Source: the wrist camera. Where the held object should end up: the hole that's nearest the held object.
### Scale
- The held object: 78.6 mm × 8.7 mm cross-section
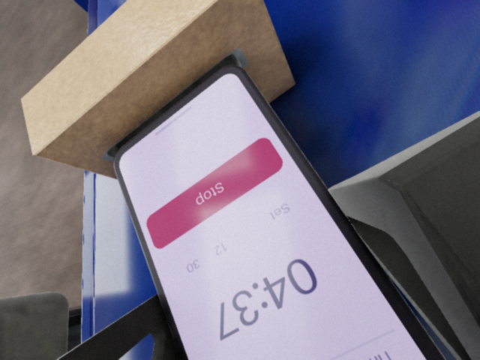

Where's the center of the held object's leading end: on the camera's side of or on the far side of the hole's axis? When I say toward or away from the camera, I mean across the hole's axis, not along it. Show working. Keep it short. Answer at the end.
Leading end at [172, 112], hole at [172, 111]
Gap along the axis ≈ 5.6 mm
Pushed straight in, it lands at [168, 103]
Its miss has a component of 8.7 px towards the camera
Scale that way ≈ 1.39 px/mm
Offset = 8.7 / 1.39 = 6.3 mm
Final answer: camera's side
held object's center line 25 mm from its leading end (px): [192, 152]
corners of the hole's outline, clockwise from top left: [104, 153], [232, 51], [243, 67], [122, 160]
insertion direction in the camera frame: [-0.45, -0.81, 0.39]
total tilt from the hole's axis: 0 degrees
